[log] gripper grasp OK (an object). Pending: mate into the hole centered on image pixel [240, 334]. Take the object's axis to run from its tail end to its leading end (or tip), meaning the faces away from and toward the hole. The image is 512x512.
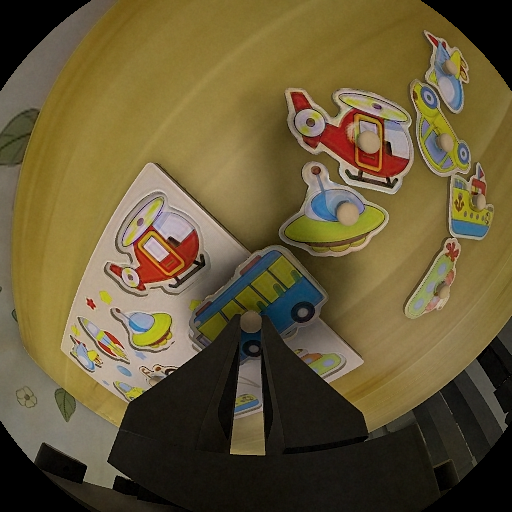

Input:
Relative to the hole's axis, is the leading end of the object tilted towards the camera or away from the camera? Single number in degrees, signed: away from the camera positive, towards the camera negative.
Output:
9

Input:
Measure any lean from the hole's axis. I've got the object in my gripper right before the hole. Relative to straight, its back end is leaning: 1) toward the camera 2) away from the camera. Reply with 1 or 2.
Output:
1

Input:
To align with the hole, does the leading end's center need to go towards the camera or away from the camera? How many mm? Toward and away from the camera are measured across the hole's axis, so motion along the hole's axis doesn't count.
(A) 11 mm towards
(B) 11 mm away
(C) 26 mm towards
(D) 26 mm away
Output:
D

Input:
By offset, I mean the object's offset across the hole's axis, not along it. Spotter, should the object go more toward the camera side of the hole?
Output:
No

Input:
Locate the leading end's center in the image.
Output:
(252, 315)

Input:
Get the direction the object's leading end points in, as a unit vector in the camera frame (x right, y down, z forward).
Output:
[0.02, -0.23, 0.97]

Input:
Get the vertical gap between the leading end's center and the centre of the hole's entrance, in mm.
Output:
10 mm

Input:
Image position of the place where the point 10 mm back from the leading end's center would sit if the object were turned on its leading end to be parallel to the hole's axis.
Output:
(251, 327)

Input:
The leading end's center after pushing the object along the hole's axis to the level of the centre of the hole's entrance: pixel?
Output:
(253, 305)
